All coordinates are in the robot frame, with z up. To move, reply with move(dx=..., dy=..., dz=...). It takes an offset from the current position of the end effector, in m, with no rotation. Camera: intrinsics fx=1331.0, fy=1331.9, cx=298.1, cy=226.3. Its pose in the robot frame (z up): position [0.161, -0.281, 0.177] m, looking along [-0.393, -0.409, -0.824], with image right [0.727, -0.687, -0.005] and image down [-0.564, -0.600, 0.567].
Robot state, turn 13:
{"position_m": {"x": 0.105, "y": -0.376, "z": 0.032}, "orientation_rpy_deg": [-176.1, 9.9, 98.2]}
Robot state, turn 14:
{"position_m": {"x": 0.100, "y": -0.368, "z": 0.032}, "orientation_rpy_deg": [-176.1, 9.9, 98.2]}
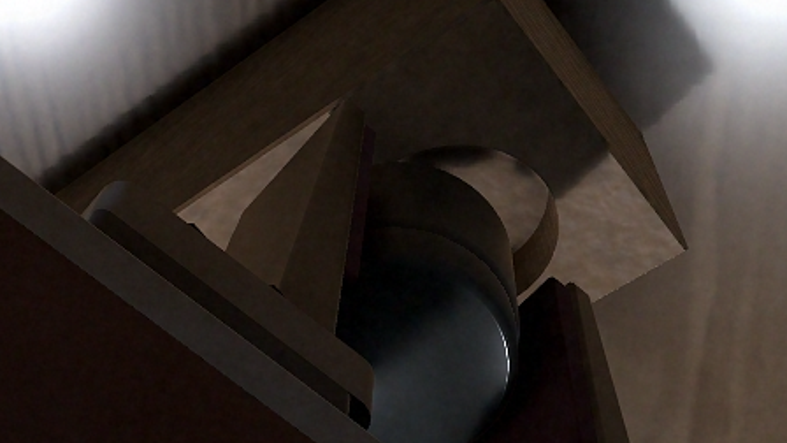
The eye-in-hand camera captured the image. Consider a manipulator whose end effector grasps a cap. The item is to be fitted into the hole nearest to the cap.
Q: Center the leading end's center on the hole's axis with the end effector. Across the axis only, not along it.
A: move(dx=0.002, dy=-0.013, dz=0.000)
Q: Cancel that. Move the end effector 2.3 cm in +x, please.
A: move(dx=0.023, dy=0.000, dz=0.000)
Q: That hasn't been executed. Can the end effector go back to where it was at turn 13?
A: move(dx=0.005, dy=-0.008, dz=0.000)
